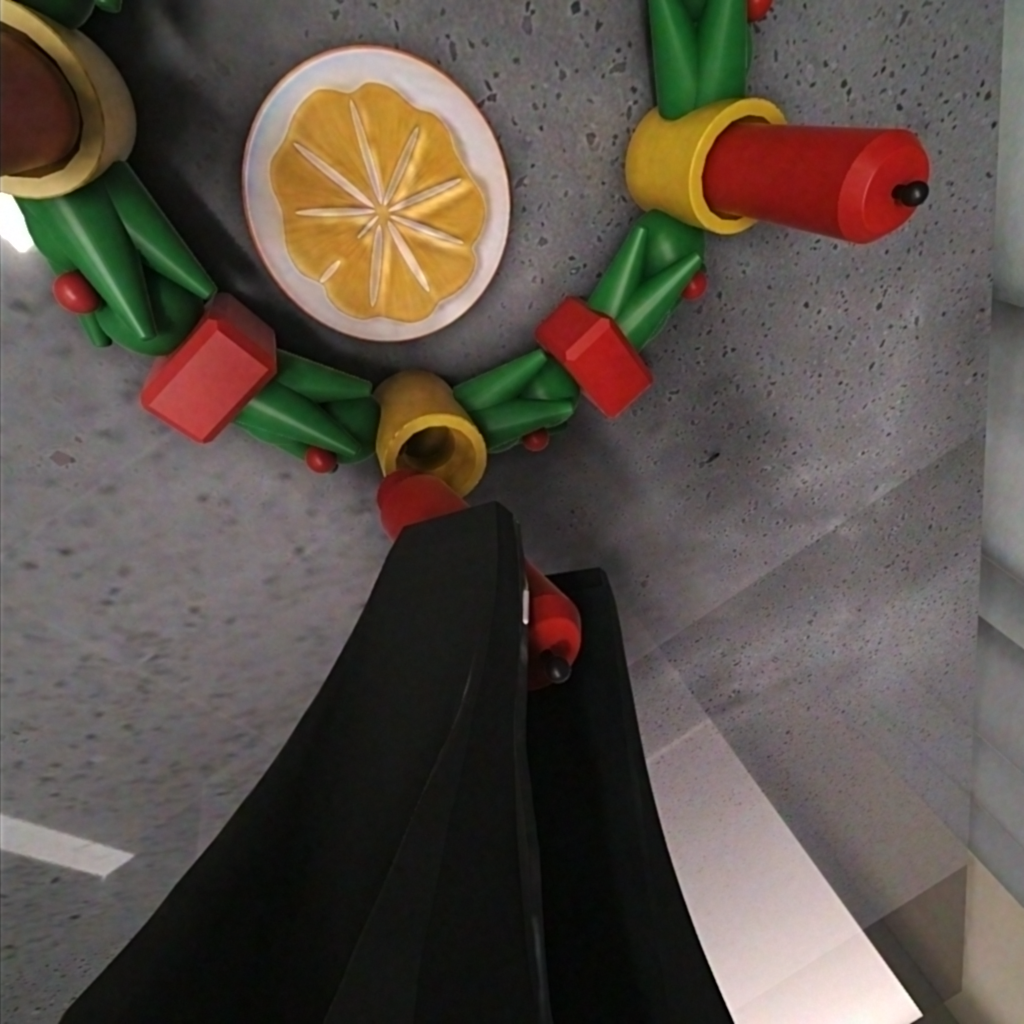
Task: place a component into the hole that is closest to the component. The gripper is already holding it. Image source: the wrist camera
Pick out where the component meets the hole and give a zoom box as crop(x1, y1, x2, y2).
crop(290, 370, 520, 600)
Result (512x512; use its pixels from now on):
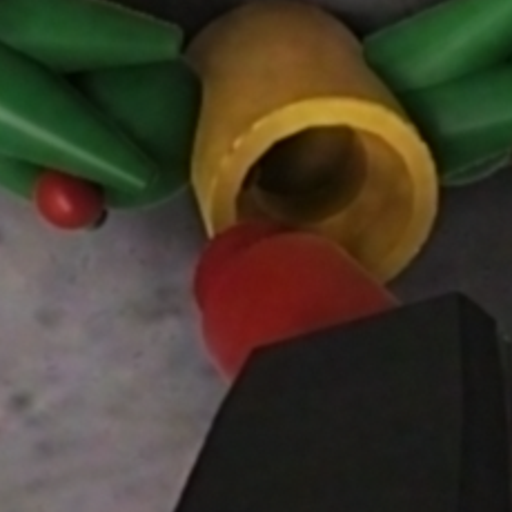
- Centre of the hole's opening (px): (326, 207)
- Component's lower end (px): (249, 271)
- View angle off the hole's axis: 31°
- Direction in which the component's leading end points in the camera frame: [-0.47, -0.40, 0.78]
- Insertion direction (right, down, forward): [-0.32, -0.54, 0.78]
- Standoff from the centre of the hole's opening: 3.9 mm
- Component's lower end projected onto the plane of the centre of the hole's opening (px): (242, 252)
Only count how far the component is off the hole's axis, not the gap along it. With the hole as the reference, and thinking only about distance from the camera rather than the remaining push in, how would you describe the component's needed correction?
Closer to the camera
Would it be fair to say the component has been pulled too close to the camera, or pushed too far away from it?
pushed
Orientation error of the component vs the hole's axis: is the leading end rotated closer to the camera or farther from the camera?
Farther
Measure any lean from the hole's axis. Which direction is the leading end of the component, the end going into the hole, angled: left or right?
left
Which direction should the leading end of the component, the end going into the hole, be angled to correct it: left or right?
right
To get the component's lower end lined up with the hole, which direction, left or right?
Right
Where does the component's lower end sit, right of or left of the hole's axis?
Left
